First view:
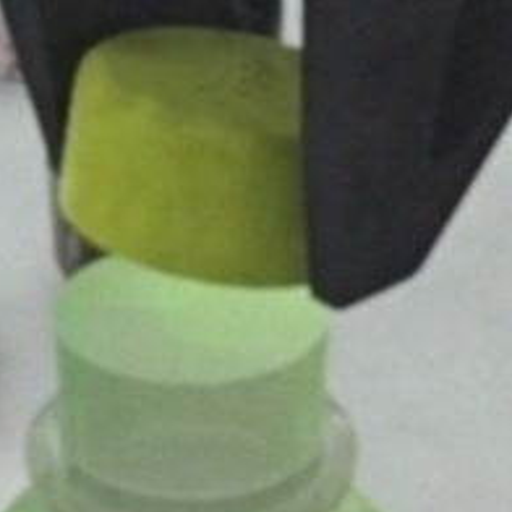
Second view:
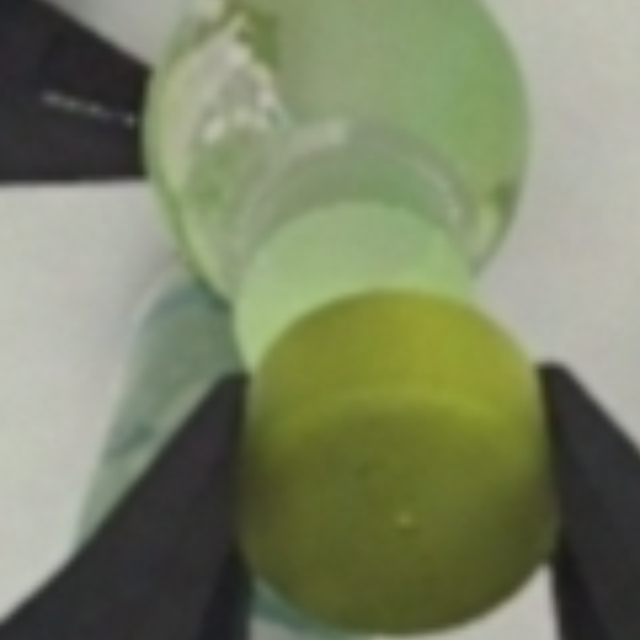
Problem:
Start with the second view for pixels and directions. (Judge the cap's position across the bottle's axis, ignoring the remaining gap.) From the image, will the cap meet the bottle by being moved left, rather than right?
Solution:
Yes
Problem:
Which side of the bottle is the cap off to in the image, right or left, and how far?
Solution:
Right, 3 mm
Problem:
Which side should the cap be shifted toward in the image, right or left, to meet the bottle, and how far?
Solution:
Left, 3 mm
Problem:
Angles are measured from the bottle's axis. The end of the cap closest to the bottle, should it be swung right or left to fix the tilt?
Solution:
It should be swung left.
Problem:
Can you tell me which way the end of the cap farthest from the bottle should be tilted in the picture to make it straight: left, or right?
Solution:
Right
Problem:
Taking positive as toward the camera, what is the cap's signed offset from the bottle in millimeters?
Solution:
-8 mm
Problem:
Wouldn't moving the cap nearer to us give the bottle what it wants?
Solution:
Yes
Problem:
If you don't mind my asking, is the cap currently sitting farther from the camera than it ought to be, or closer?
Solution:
farther
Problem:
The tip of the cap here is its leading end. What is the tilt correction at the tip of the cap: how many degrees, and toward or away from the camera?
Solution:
8° away from the camera
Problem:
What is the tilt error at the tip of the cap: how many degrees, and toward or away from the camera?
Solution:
8° toward the camera
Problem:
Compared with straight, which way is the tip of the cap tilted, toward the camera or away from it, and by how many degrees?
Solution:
Toward the camera, 8°
